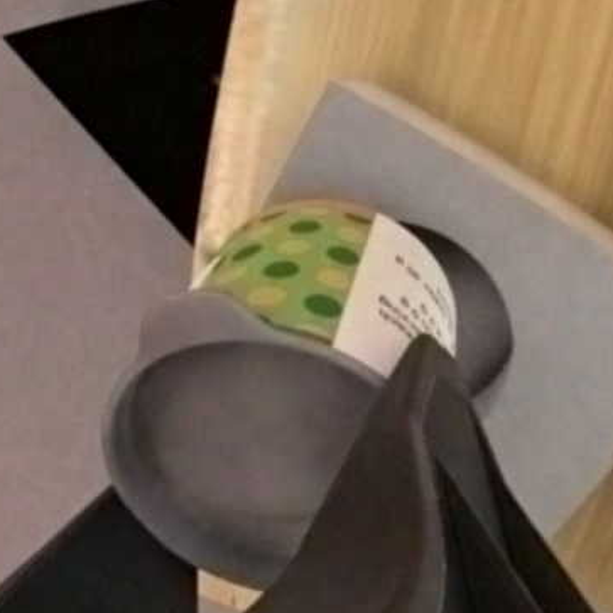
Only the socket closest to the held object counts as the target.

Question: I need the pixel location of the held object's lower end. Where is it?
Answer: (327, 318)
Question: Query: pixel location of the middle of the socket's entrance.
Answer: (388, 343)
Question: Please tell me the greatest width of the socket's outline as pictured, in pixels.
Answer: 247 px
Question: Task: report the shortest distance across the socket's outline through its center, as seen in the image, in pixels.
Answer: 228 px
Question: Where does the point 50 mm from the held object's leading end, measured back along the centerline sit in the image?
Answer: (276, 462)
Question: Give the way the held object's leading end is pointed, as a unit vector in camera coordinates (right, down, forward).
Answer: [0.10, -0.64, 0.76]
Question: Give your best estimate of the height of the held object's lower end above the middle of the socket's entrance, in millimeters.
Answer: 15.1 mm
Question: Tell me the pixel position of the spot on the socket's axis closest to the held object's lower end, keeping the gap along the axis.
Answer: (374, 364)
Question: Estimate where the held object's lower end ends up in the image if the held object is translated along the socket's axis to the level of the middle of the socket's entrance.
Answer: (344, 301)
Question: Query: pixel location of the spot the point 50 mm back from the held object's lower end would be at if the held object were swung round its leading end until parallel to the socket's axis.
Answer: (243, 401)
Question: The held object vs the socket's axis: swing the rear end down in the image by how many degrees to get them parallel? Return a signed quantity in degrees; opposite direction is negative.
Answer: -14
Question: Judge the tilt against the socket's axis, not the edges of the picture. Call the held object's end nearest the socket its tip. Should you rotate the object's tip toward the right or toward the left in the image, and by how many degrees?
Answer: Toward the right, 5°
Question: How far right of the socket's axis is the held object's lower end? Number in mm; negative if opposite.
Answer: -11.1
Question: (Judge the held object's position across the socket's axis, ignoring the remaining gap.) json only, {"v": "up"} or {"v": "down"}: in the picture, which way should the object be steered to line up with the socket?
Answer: {"v": "down"}
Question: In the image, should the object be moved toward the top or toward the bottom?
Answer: Bottom
